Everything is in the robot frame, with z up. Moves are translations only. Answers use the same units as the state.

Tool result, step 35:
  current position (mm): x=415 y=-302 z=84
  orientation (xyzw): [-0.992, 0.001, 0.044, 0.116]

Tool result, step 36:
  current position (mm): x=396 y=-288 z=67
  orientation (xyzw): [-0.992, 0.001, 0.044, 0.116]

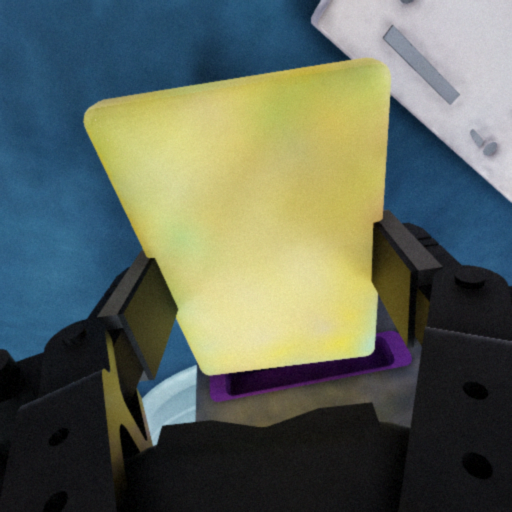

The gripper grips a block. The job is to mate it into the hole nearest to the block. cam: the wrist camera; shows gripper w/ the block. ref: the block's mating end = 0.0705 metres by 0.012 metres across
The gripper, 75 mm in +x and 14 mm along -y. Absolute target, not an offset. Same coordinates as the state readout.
x=471 y=-302 z=67
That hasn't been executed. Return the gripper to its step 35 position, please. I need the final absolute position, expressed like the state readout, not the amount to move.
x=415 y=-302 z=84
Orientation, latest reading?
[-0.992, 0.001, 0.044, 0.116]
